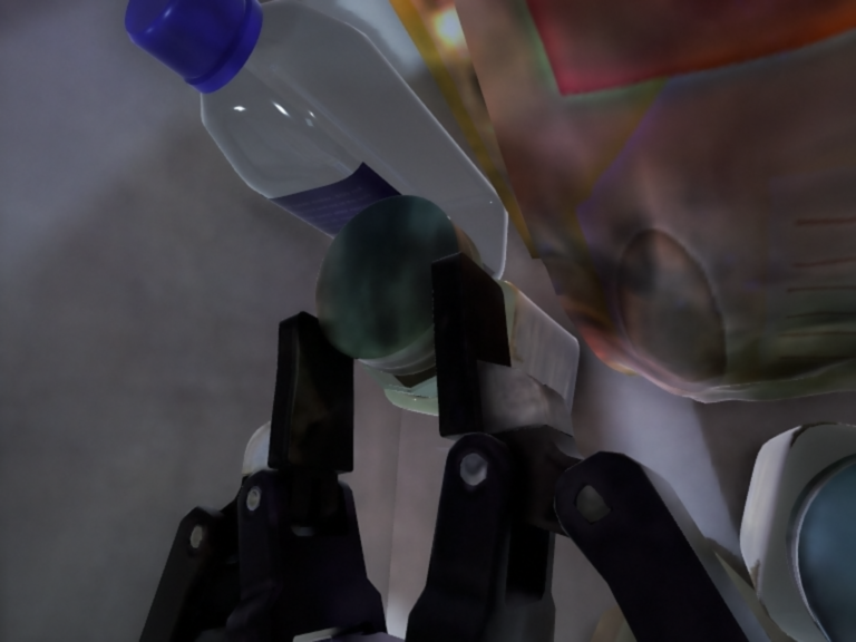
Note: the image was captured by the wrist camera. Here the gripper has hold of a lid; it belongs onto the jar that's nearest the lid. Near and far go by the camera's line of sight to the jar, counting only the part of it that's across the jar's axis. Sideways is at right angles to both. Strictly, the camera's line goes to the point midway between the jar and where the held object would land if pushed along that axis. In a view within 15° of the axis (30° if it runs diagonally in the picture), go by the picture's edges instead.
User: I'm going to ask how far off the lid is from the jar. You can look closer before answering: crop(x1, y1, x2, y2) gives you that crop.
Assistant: crop(290, 160, 570, 440)
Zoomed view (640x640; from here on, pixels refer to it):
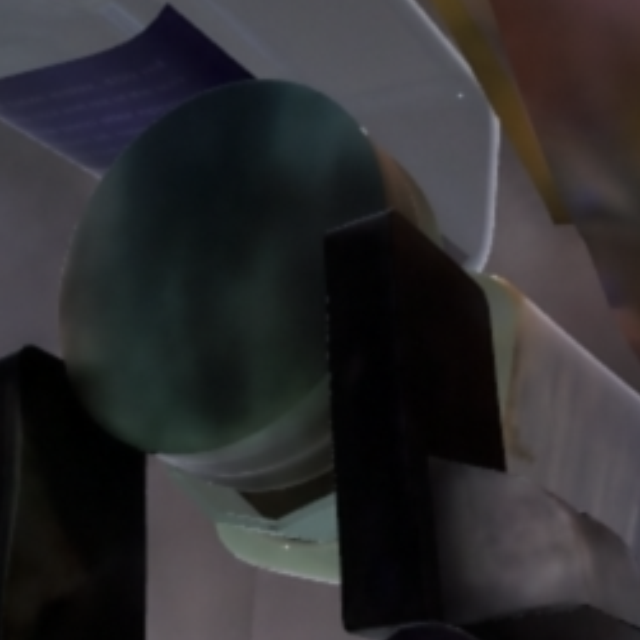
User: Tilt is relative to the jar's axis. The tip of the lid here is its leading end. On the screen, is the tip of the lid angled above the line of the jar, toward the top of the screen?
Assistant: No
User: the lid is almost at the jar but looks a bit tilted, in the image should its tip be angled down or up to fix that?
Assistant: its tip should be angled up.
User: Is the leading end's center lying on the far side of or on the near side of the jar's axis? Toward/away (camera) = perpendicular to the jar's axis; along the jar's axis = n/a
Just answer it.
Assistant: Near side
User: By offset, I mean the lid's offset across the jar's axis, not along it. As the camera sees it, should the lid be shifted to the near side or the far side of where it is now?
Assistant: the far side
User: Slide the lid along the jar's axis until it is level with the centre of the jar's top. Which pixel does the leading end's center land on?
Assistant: (321, 331)
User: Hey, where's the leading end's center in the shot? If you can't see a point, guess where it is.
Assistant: (277, 307)
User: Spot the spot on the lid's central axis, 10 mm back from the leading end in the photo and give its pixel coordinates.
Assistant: (232, 277)
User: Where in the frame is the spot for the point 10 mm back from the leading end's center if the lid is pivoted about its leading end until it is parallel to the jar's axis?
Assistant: (229, 282)
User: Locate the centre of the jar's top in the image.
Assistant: (271, 381)
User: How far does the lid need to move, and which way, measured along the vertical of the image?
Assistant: 9 mm toward the bottom
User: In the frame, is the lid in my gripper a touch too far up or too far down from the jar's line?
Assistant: up
